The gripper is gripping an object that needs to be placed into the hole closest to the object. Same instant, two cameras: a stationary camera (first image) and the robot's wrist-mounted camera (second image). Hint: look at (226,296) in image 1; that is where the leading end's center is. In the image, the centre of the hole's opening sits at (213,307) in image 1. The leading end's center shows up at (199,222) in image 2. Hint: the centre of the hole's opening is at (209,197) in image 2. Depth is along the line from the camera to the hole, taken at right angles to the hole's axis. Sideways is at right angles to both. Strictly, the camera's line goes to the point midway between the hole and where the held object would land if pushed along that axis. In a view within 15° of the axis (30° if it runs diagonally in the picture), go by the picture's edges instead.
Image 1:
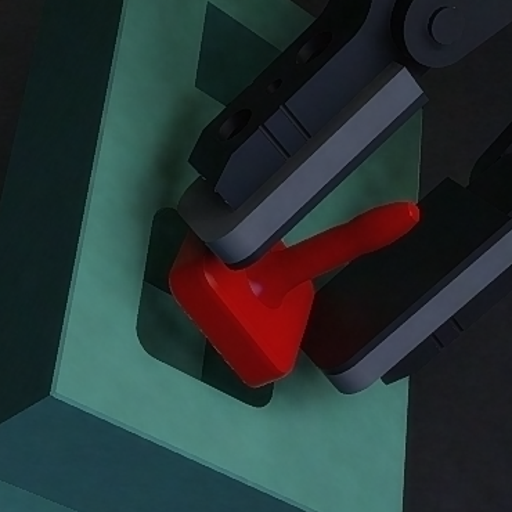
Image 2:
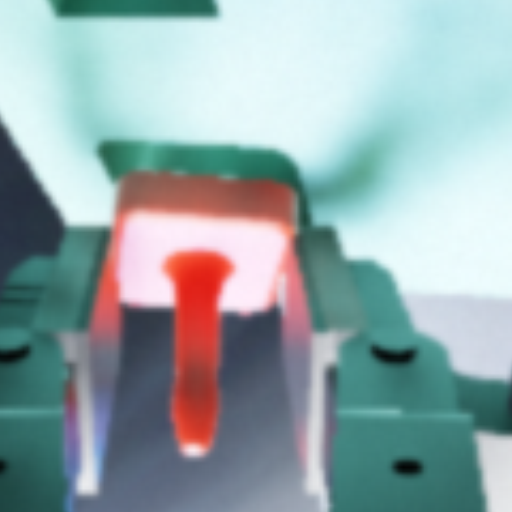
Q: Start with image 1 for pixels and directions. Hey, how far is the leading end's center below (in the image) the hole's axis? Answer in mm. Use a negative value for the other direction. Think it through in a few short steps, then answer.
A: Leading end at (226,296), hole at (213,307)
Gap along the axis ≈ 4.4 mm
Pushed straight in, it lands at (210,305)
Its miss has a component of 3.2 px toward the top of the picture
Scale that way ≈ 5.89 px/mm
Offset = 3.2 / 5.89 = 0.5 mm
=> -0.5

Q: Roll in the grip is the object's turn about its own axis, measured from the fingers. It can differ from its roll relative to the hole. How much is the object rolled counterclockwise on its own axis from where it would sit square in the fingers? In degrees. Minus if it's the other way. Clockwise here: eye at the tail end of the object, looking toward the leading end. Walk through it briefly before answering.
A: Across its leading end, its midline runs from (181,239) to (269,349)
Square in the fingers, that would run from (179,245) to (271,343)
So it's rolled about 7° clockwise
=> -7

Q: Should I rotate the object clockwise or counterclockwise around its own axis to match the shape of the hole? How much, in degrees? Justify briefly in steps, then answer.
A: Across its leading end, its midline runs from (181,239) to (269,349)
Matched to the hole, that would run from (176,257) to (272,331)
So it's rolled about 19° clockwise
=> 19° counterclockwise

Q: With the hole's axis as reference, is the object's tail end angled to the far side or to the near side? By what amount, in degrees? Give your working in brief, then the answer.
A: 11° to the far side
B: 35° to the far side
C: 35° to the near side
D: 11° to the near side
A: Leading end at (226,296)
30 mm back along its center line: (379,226)
If it were straight, that would be at (354,221)
The difference has a component of 22.9 px to the far side
At about 3.99 px/mm, that's 22.9 / 3.99 = 5.7 mm
Its tail end leans asin(5.7 / 30) = 11° that way, so its leading end points to the near side
=> A

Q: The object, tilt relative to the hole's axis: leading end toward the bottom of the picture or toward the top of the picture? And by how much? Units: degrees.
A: 5° up

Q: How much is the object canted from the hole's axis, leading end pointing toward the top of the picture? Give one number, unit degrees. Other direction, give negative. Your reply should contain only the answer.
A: 5

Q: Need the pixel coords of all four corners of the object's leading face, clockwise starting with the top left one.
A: (201,195), (285,303), (252,399), (159,287)

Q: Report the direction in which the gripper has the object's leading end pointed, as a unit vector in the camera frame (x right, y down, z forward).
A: [-0.74, 0.27, 0.61]

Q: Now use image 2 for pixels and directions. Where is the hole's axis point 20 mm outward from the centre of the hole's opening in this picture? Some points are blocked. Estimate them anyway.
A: (183,319)

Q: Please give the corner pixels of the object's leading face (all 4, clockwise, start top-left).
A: (117,162), (301,178), (270,274), (107,261)

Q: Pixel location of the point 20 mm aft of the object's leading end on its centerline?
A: (196,342)

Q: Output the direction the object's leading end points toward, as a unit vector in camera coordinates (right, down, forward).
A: [0.00, -0.75, 0.66]

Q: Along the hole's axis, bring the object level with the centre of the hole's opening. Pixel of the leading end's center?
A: (204,196)

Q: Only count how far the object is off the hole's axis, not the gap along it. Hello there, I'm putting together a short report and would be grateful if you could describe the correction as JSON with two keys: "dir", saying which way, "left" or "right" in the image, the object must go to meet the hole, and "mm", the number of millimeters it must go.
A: {"dir": "right", "mm": 0.7}

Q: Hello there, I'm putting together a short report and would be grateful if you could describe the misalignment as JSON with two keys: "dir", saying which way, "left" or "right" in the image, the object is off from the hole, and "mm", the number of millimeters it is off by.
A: {"dir": "left", "mm": 0.7}
